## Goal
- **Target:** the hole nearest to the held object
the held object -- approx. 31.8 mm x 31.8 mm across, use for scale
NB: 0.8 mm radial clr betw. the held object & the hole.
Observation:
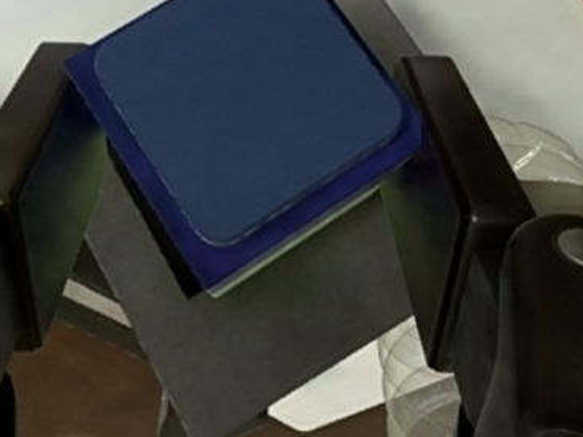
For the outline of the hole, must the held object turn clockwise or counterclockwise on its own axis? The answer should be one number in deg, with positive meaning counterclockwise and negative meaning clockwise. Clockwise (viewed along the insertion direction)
-3
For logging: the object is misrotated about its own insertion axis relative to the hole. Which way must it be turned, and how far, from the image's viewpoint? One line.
clockwise 3 degrees
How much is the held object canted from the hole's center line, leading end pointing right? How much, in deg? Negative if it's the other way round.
0
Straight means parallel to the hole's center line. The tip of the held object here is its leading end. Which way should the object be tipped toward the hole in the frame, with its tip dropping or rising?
dropping
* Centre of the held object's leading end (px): x=242, y=166
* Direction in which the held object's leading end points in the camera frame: [-0.01, 0.25, 0.97]
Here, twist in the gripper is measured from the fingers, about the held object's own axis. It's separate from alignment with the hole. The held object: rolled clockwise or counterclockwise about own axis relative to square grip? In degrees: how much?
35° counterclockwise
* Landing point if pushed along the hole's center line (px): x=242, y=168
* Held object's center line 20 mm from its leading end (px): x=244, y=137
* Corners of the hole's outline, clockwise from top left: x=92, y=130, x=257, y=43, x=357, y=199, x=185, y=300
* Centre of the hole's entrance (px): x=223, y=164
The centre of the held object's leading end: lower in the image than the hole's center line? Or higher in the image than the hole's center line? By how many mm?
0.6 mm lower
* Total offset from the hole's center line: 3.3 mm
